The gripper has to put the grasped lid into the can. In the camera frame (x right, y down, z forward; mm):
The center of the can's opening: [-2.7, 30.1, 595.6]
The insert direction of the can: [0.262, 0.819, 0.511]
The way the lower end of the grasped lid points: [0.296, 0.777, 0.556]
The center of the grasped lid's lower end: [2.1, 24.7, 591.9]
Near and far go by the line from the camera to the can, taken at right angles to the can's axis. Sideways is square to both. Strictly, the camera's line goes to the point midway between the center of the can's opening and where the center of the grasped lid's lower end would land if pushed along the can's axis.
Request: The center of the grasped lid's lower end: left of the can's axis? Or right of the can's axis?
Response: right
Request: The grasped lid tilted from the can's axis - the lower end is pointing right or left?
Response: right
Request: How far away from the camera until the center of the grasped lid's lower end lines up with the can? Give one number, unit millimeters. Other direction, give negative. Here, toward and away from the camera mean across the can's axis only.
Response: 1.4
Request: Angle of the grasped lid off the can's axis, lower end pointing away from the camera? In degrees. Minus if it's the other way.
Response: 3
